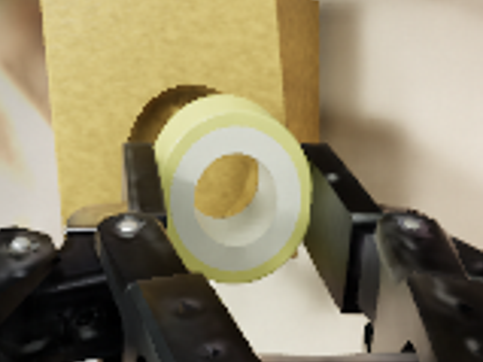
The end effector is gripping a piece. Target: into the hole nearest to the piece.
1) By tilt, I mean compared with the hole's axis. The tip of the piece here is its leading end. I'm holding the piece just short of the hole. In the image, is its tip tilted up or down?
Up
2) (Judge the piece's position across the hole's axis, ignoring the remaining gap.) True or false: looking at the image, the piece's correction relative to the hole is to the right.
False
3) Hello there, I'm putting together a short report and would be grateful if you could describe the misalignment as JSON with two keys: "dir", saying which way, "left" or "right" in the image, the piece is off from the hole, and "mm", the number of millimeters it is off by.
{"dir": "right", "mm": 2.4}
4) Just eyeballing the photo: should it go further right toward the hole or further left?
It should go further left.
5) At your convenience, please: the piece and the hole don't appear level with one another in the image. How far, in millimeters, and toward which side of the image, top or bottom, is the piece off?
Toward the top, 1.6 mm
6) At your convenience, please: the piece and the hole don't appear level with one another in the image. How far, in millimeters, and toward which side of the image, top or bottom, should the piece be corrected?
Toward the bottom, 1.6 mm
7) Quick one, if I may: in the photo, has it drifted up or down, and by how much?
Up, 1.6 mm
